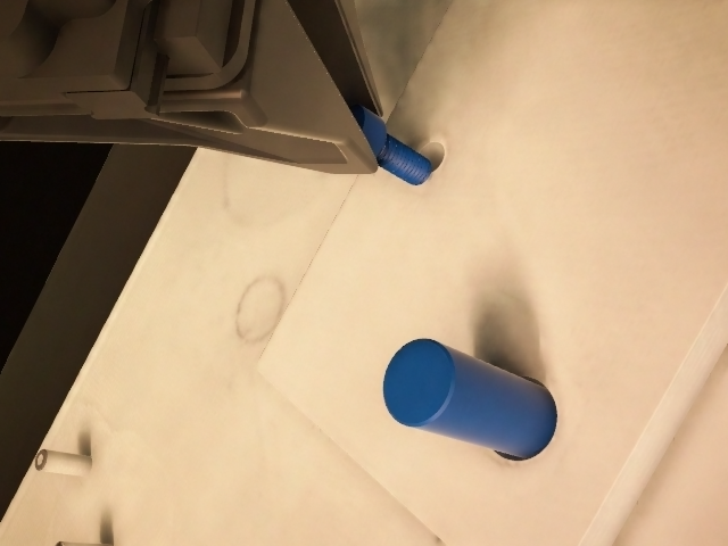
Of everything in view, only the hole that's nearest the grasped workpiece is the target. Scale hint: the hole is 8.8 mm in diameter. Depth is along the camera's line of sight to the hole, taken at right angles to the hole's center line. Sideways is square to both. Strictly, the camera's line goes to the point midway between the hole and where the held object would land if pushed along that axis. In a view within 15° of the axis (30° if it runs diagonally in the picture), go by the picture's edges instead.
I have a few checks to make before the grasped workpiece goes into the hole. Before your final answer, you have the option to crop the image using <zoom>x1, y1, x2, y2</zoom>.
<zoom>360, 110, 480, 230</zoom>
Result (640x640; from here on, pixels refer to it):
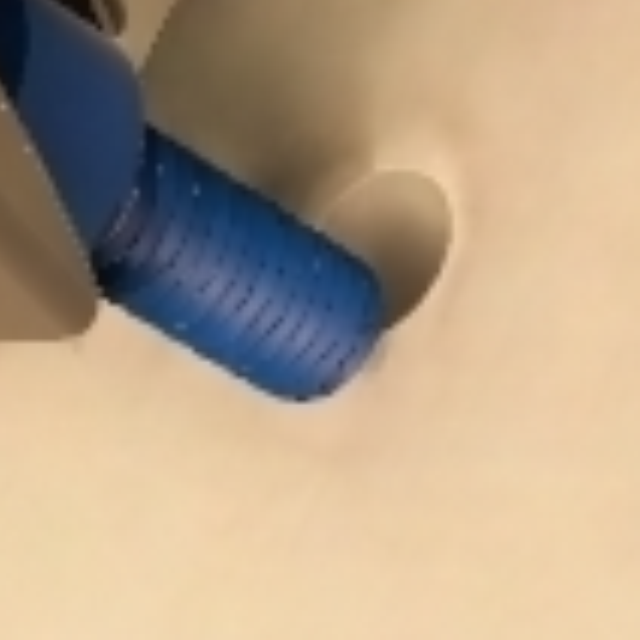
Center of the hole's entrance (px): [373, 253]
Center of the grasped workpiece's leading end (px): [319, 329]
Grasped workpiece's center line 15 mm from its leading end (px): [117, 206]
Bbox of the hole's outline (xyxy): [300, 169, 448, 336]
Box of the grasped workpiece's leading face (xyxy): [256, 253, 383, 406]
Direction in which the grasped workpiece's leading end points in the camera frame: [0.67, 0.28, 0.68]
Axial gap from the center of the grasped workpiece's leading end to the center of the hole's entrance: 2 mm
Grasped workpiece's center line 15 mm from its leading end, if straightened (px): [127, 196]
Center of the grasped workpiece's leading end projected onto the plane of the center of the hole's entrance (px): [338, 343]
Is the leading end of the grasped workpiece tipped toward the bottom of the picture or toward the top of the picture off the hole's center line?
Up
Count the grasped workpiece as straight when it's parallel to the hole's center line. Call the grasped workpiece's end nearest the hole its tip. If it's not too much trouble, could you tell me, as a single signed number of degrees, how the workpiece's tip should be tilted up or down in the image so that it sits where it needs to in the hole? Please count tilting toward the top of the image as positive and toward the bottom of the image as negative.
-3°
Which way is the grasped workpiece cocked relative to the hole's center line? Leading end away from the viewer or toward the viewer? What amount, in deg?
Toward, 1°
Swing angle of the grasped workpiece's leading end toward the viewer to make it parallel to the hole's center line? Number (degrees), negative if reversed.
-1
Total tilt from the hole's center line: 3°
